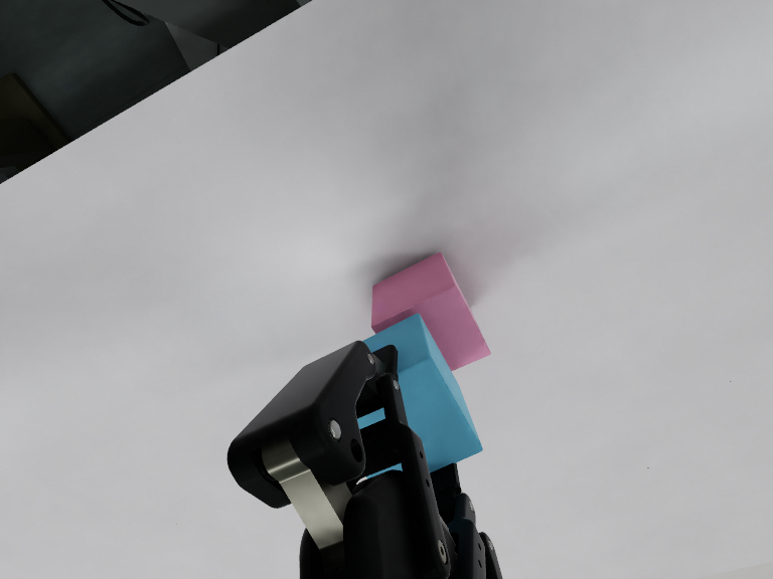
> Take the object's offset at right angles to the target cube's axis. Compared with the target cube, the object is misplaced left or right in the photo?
Left

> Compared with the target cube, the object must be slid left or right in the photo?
Right

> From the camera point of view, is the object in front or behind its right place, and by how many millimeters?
Behind, 11.4 mm

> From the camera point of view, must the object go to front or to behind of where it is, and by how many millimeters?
To front, 11.4 mm

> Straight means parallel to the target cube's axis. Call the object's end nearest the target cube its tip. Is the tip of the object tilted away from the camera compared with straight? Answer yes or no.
yes

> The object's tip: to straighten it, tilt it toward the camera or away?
Toward, by 11°.
